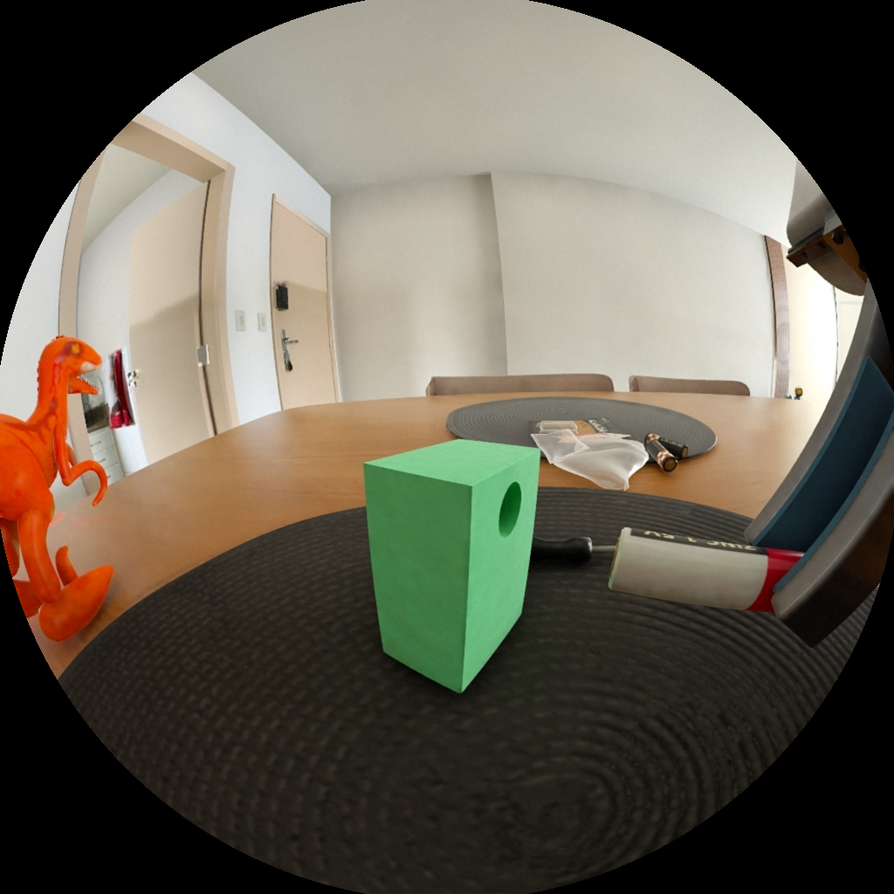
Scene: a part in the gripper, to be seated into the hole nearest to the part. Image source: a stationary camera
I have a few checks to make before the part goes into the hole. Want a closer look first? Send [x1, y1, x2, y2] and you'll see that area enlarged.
[430, 320, 830, 720]
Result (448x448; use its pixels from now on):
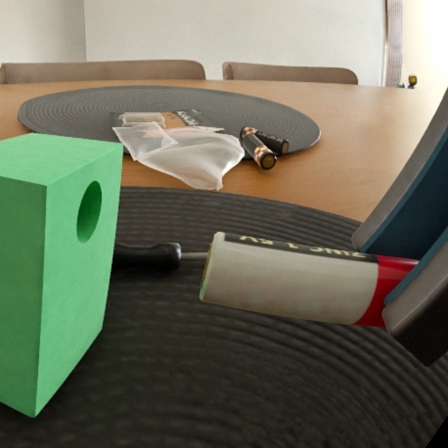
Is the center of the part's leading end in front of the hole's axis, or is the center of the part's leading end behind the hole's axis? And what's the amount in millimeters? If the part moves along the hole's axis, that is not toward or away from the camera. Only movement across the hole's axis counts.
in front, 3.2 mm
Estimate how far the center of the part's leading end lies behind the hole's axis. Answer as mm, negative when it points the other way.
-3.2
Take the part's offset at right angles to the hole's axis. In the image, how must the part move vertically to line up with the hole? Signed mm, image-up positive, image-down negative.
+6.2 mm
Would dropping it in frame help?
No
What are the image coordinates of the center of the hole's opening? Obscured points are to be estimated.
(90, 212)
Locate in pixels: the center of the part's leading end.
(205, 265)
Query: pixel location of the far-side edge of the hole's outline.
(99, 215)
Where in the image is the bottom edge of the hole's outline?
(82, 243)
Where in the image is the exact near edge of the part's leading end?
(205, 267)
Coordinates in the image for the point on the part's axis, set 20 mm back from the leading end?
(297, 281)
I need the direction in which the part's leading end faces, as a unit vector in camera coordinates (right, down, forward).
[-0.83, -0.12, 0.54]
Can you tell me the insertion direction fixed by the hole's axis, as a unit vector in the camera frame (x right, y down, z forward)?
[-0.83, -0.11, 0.55]
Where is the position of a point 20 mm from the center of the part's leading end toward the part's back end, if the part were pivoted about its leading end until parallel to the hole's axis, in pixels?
(298, 280)
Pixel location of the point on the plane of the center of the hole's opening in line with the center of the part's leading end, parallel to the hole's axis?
(78, 237)
